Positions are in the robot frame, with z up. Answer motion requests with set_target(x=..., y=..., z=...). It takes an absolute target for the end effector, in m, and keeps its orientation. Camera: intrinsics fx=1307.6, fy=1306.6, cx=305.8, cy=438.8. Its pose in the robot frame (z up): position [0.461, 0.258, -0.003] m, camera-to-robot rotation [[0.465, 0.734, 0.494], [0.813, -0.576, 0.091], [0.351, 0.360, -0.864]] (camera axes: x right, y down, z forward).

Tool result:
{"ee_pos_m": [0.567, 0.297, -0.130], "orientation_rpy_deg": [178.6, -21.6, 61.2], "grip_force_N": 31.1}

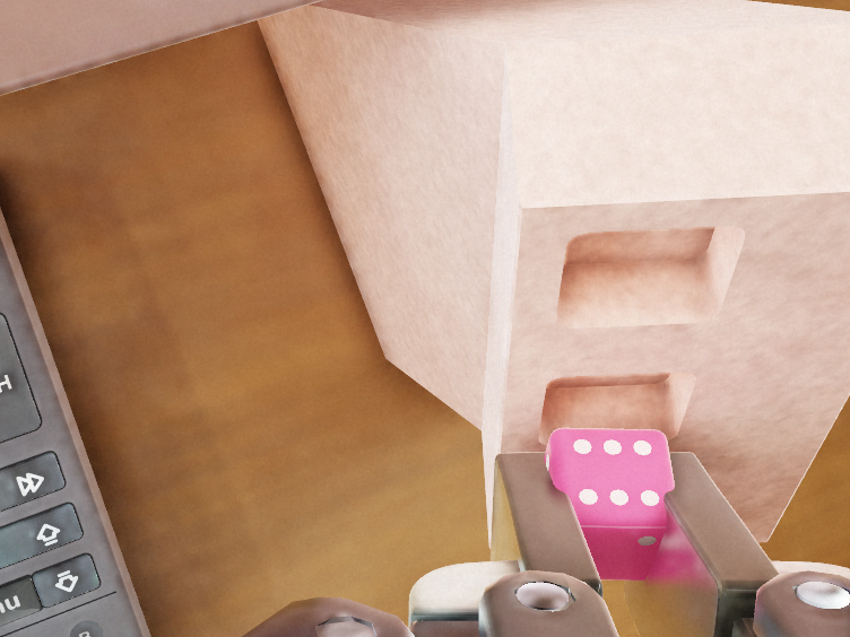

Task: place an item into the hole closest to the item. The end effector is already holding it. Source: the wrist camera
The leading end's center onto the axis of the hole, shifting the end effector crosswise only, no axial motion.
set_target(x=0.565, y=0.299, z=-0.127)
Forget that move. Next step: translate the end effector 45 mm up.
set_target(x=0.567, y=0.297, z=-0.085)
